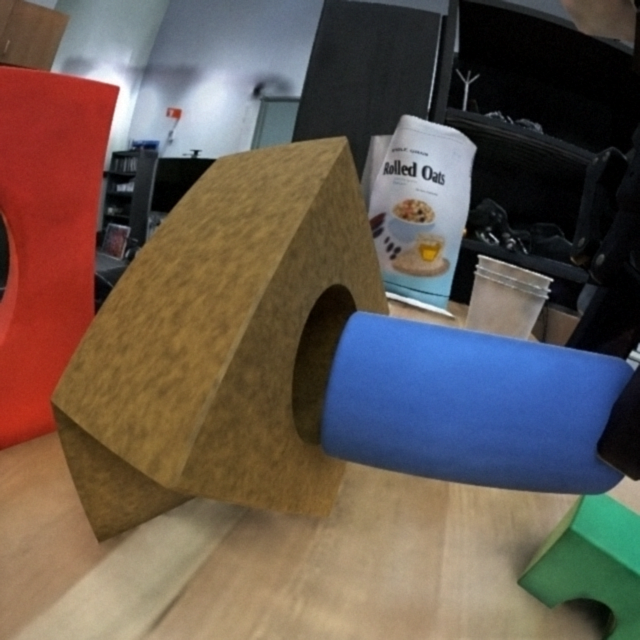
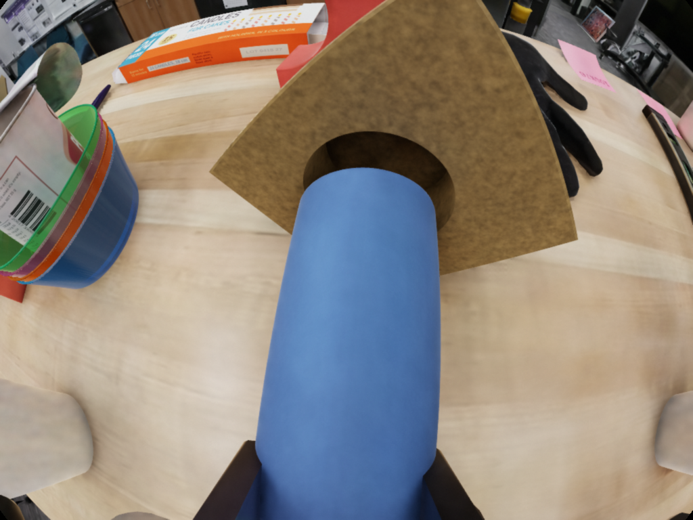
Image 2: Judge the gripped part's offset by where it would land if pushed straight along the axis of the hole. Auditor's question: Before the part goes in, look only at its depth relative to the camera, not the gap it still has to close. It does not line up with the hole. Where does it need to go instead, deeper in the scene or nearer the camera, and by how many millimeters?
Nearer the camera, 4 mm

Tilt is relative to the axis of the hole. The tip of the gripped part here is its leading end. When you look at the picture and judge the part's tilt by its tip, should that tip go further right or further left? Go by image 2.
The tip should go further right.

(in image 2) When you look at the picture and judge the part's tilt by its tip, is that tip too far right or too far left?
The tip is too far left.

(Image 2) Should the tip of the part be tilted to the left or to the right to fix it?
The tip should be tilted to the right.

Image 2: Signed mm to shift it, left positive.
-2 mm

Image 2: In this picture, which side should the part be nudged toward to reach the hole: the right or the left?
It should be nudged toward the right.

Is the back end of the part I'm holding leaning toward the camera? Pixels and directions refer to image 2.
No.
